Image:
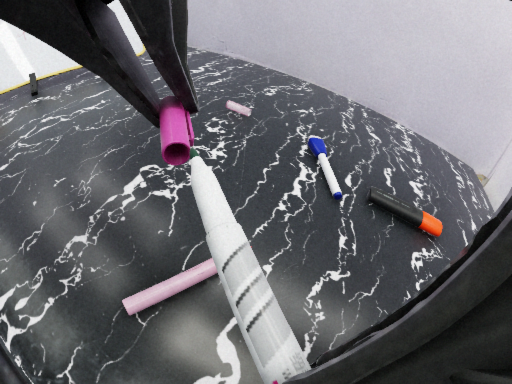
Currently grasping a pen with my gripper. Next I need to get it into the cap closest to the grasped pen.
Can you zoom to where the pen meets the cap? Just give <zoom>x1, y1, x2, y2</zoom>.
<zoom>130, 100, 240, 210</zoom>
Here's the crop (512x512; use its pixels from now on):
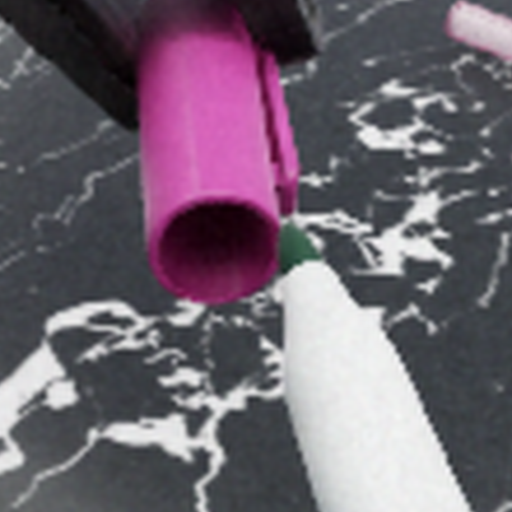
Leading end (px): [287, 226]
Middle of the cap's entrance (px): [216, 252]
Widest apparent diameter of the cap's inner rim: 118 px
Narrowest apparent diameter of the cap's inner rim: 95 px
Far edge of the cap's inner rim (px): [225, 297]
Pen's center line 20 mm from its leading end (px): [356, 415]
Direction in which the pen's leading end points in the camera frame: [-0.39, -0.72, 0.58]
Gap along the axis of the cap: 1.7 mm
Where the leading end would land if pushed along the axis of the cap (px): [284, 214]
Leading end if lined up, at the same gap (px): [218, 265]

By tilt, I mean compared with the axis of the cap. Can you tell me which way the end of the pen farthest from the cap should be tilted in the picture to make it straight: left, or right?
Left

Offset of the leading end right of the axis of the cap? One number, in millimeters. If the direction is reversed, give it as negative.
5.8

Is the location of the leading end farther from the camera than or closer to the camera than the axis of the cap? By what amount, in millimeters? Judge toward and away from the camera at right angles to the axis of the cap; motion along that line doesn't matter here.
Closer, 2.4 mm

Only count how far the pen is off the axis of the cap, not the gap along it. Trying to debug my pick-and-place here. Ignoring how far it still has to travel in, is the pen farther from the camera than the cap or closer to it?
Closer
